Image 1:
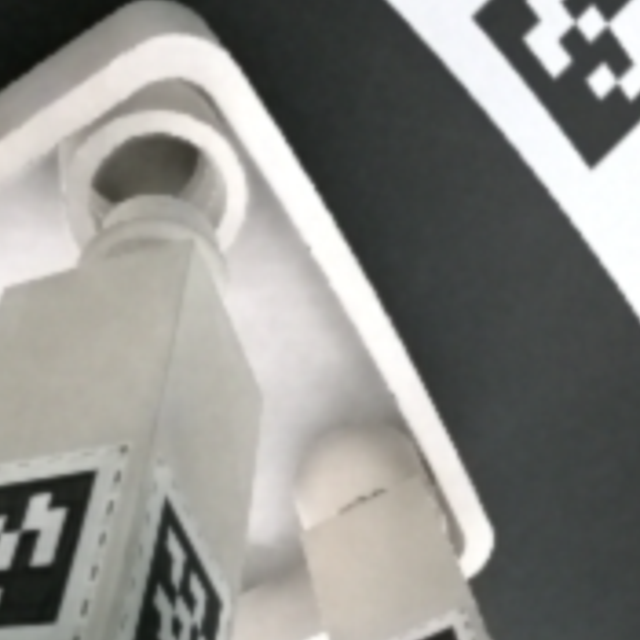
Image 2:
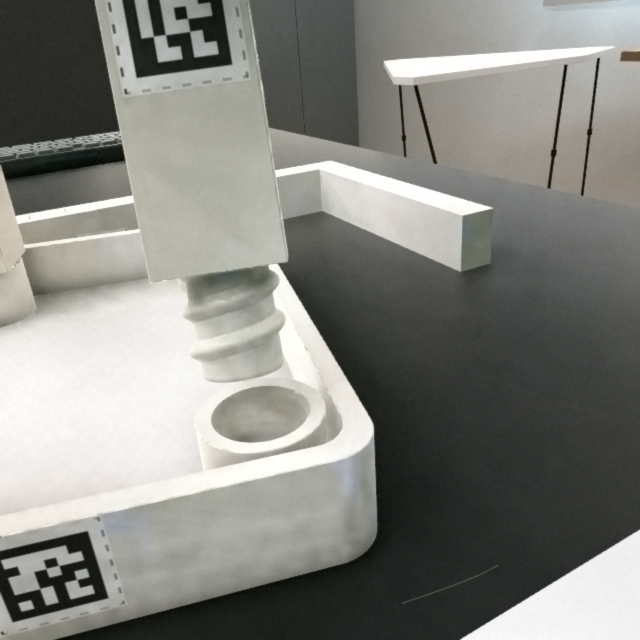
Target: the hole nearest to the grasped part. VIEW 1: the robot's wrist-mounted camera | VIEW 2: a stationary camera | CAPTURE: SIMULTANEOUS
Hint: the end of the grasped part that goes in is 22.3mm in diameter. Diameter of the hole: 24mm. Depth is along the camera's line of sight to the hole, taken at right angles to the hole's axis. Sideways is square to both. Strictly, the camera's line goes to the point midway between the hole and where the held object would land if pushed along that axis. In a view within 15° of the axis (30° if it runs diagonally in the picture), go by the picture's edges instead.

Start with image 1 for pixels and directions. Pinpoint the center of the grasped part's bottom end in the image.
(160, 243)
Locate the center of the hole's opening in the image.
(158, 199)
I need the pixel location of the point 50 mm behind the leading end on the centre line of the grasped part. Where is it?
(105, 462)
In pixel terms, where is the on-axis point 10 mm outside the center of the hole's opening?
(164, 222)
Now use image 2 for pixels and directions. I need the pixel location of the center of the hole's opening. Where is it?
(260, 412)
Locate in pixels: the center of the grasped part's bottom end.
(244, 372)
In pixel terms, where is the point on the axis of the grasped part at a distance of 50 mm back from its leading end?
(208, 164)
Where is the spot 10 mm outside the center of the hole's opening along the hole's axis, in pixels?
(255, 377)
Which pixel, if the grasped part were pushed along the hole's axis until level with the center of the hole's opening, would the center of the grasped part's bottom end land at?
(249, 408)
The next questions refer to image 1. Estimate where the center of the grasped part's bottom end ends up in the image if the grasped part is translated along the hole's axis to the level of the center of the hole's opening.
(153, 217)
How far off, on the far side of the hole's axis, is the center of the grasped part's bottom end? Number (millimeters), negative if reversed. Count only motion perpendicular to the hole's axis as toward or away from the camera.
3.1
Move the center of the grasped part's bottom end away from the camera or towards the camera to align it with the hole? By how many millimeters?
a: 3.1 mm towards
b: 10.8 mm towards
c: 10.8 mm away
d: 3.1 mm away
a
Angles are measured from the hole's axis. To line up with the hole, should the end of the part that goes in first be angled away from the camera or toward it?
away
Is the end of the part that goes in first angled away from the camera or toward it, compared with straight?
toward
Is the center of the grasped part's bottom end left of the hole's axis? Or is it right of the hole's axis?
Left
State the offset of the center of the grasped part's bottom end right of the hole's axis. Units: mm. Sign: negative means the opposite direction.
-1.7
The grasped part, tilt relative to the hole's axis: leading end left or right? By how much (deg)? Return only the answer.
Right, 16°
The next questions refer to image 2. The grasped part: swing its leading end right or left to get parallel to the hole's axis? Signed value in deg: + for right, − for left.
-2
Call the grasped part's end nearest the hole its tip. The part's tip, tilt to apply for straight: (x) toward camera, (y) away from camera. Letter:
y
